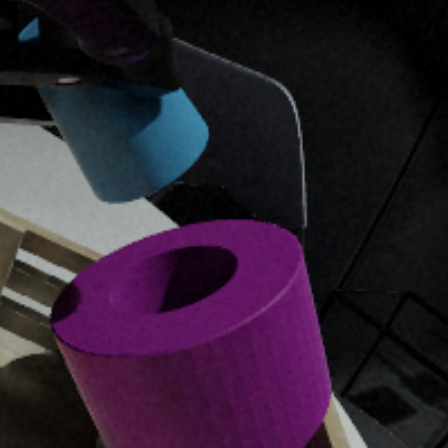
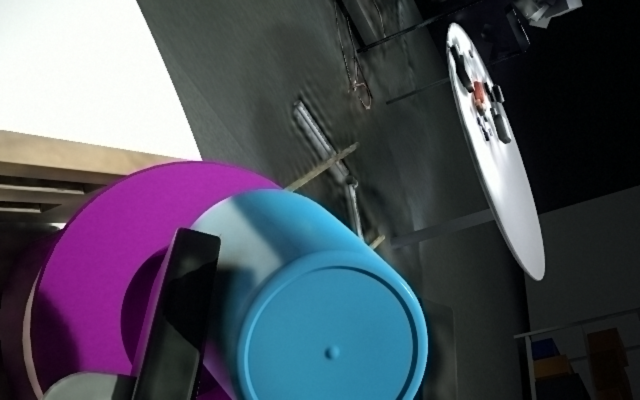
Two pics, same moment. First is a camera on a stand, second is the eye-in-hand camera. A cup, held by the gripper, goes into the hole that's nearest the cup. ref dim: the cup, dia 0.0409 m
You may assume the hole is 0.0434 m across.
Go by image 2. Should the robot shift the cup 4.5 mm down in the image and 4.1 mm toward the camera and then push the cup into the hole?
No. Swing the cup's back end 14.0° up in the image and 12.4° away from the camera, pivoting on its leading end. Then make that move, and push it straight in.
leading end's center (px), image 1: (150, 158)
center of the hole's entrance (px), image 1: (172, 277)
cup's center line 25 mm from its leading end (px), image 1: (109, 94)
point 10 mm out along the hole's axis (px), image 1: (163, 250)
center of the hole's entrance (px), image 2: (206, 319)
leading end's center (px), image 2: (266, 283)
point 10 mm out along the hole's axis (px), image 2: (216, 316)
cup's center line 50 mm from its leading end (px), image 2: (327, 347)
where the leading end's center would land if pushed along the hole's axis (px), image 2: (217, 298)
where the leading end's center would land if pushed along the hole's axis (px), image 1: (184, 268)
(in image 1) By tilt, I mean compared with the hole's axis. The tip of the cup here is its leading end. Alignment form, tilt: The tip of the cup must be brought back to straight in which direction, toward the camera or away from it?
The tip must be brought back 12.9° toward the camera.
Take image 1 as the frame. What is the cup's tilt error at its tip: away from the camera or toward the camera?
The tip is off by 12.9° away from the camera.
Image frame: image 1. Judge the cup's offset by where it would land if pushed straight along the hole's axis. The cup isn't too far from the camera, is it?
Yes, it is.
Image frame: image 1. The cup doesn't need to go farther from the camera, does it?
No, it doesn't.
